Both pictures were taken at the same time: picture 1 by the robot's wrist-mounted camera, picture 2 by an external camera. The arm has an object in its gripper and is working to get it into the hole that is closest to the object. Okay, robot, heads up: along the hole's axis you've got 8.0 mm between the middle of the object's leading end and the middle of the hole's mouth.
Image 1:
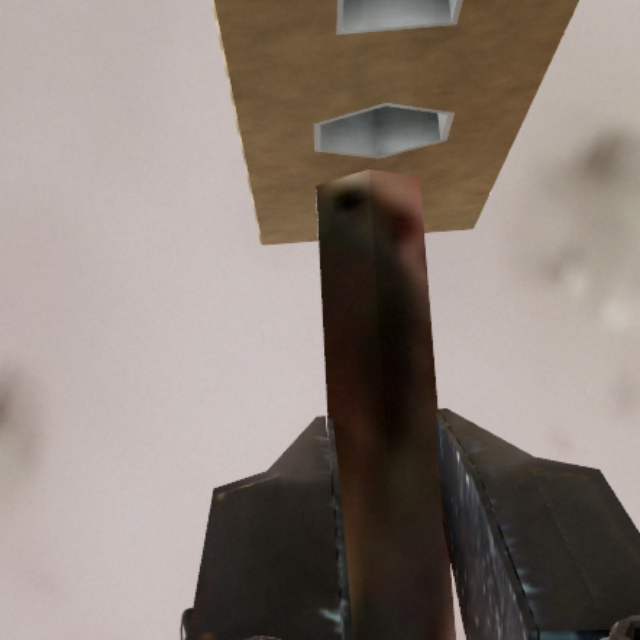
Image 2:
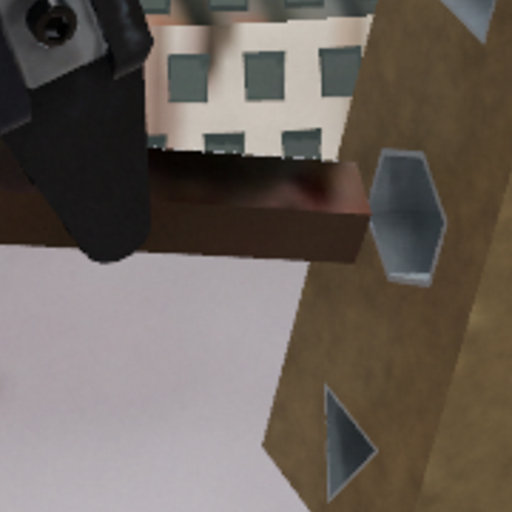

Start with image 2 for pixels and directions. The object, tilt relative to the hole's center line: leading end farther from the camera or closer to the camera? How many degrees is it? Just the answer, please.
Farther, 3°

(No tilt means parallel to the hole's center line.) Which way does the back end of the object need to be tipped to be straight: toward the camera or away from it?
The back end needs to be tipped away from the camera.
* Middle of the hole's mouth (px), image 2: [405, 217]
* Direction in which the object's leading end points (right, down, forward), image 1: [-0.07, -0.96, 0.26]
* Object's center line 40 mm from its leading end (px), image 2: [51, 198]
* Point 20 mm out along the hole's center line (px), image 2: [263, 222]
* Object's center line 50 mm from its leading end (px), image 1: [405, 576]
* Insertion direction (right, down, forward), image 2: [0.87, -0.02, 0.49]

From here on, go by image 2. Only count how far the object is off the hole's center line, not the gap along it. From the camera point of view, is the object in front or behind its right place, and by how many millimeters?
Behind, 3 mm

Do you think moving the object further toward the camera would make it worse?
No
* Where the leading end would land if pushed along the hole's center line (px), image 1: [361, 135]
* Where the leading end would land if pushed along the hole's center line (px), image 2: [395, 209]
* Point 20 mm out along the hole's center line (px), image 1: [395, 277]
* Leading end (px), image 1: [366, 192]

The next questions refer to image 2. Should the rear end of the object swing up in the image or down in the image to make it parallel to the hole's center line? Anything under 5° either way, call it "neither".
neither
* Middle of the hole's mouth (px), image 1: [382, 132]
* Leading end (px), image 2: [338, 211]

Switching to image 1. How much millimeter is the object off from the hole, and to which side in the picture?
3 mm to the left

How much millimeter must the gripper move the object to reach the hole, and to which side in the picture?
3 mm to the right

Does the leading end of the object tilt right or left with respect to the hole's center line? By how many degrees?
Left, 1°

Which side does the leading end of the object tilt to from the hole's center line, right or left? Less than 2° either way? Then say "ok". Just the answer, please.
ok
